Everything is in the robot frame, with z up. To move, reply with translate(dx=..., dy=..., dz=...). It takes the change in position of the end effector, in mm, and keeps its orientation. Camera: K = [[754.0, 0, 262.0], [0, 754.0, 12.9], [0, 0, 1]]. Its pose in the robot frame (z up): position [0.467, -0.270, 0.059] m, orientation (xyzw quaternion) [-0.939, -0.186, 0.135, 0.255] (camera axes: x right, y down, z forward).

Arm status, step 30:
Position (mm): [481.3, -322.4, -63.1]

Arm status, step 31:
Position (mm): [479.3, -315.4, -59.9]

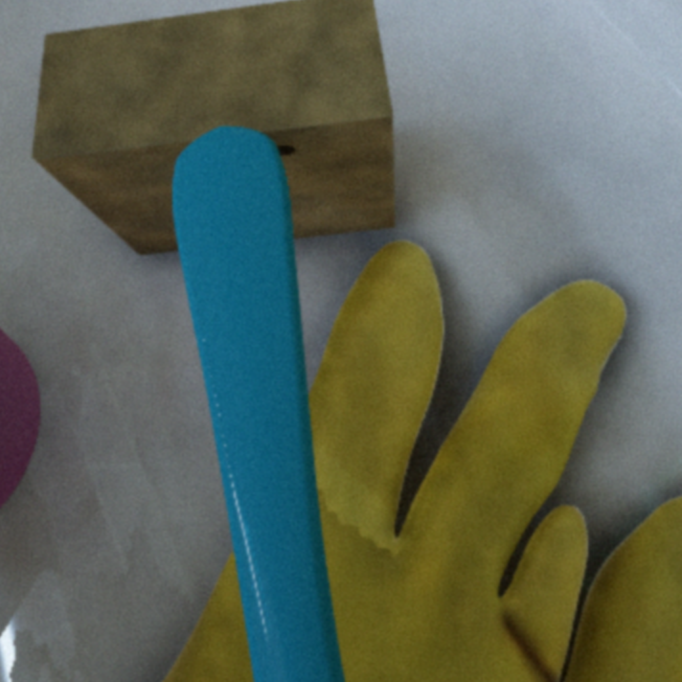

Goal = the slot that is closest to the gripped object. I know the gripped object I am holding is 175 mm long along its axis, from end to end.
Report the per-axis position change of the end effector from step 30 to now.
[-2.0, 7.0, 3.2]
